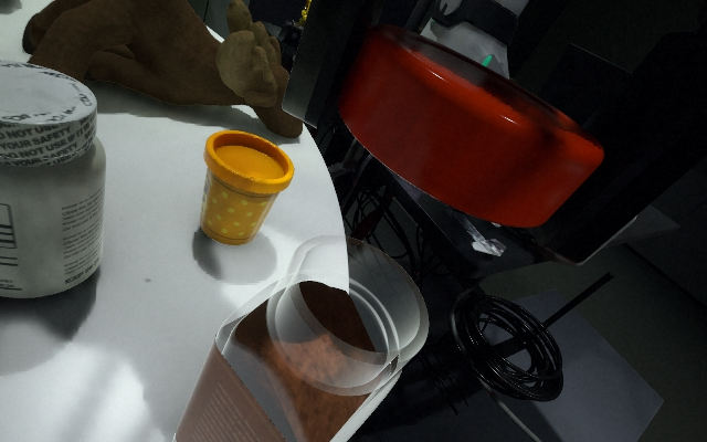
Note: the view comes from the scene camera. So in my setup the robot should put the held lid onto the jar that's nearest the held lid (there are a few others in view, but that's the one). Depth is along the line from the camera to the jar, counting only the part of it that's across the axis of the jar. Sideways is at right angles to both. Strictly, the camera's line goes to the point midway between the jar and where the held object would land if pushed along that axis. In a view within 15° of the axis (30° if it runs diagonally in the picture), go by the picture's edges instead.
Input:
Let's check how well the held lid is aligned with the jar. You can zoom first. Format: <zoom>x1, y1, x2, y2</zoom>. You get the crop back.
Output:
<zoom>200, 10, 630, 440</zoom>
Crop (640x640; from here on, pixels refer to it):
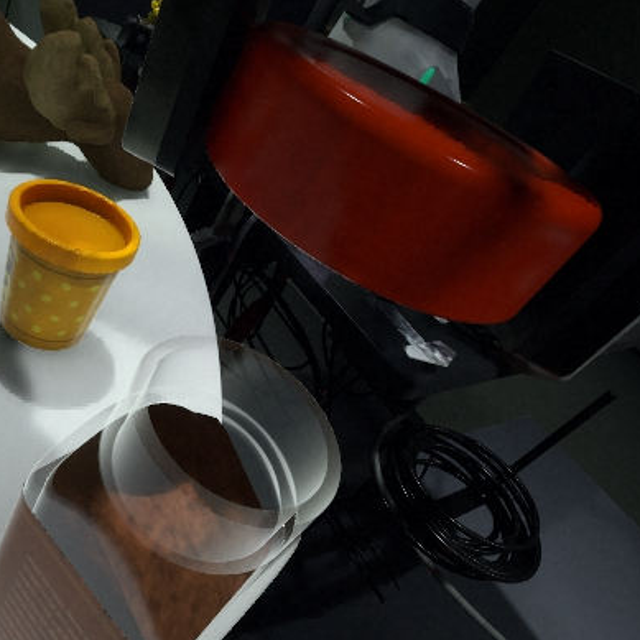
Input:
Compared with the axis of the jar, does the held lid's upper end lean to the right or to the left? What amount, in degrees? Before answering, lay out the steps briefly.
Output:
Lower end at x=363, y=207
10 mm back along its center line: x=409, y=136
If it were straight, that would be at x=412, y=137
The difference has a component of 3.4 px to the left
At about 8.45 px/mm, that's 3.4 / 8.45 = 0.4 mm
Its upper end leans asin(0.4 / 10) = 2° that way, so its lower end points to the right
=> 2° left
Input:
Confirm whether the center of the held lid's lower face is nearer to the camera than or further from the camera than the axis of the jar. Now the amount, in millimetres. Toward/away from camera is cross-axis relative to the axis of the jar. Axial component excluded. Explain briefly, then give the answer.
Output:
Lower end at x=363, y=207, jar at x=241, y=416
Gap along the axis ≈ 38.2 mm
Pushed straight on, it lands at x=232, y=394
Its miss has a component of 11.6 px further from the camera
Scale that way ≈ 3.91 px/mm
Offset = 11.6 / 3.91 = 3.0 mm
=> 3.0 mm further
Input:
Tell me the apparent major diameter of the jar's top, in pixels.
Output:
238
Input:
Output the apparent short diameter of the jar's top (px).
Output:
159
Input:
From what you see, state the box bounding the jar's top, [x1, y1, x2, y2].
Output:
[130, 332, 341, 527]
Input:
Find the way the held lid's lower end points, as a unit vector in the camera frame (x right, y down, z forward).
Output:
[-0.39, 0.73, 0.56]
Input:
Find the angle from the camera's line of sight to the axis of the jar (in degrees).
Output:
49
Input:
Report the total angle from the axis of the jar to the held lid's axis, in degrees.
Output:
3
